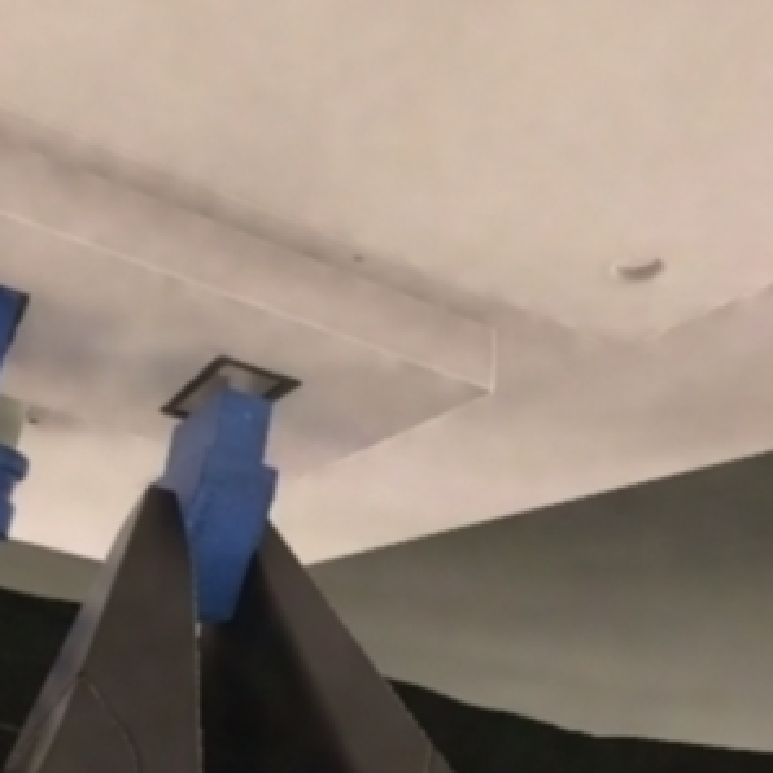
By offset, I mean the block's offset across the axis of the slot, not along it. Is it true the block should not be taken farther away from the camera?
No
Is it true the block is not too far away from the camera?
Yes
